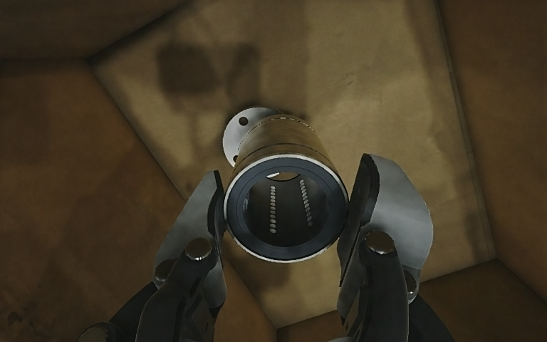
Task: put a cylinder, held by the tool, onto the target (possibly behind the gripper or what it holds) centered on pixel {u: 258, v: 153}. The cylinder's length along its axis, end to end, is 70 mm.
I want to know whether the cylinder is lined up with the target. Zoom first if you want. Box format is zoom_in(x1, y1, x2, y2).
zoom_in(180, 100, 350, 270)
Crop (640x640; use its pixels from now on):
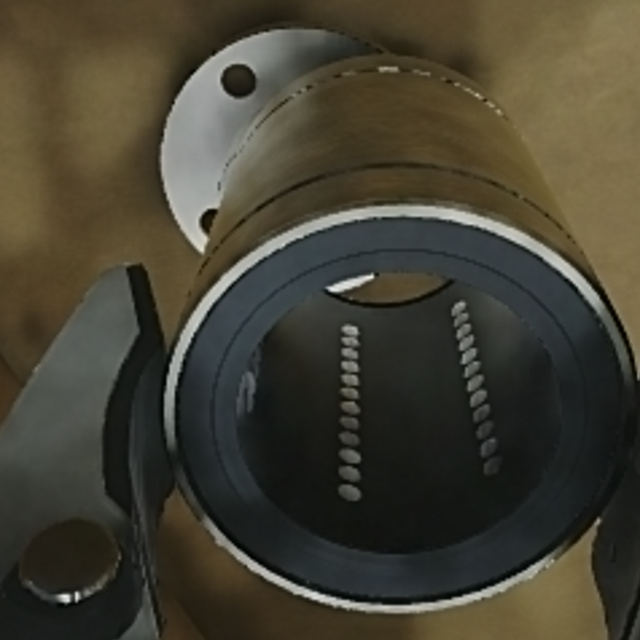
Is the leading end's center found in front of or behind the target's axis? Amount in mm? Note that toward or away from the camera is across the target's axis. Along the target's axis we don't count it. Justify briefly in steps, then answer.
Leading end at (382, 205), target at (297, 203)
Gap along the axis ≈ 10.2 mm
Pushed straight on, it lands at (380, 185)
Its miss has a component of 20.6 px toward the viewer
Scale that way ≈ 5.32 px/mm
Offset = 20.6 / 5.32 = 3.9 mm
So: In front, 3.9 mm
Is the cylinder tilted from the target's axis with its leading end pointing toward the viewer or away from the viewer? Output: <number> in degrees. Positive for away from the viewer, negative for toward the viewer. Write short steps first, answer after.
Leading end at (382, 205)
50 mm back along its center line: (392, 340)
If it were straight, that would be at (393, 345)
The difference has a component of 4.5 px toward the viewer
At about 7.13 px/mm, that's 4.5 / 7.13 = 0.6 mm
Its rear end leans asin(0.6 / 50) = 1° that way, so its leading end points away from the viewer
So: 1
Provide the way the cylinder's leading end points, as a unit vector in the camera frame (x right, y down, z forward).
[0.00, -0.39, 0.92]
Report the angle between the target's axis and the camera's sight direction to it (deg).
20 deg
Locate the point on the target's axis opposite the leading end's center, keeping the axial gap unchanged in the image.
(294, 224)
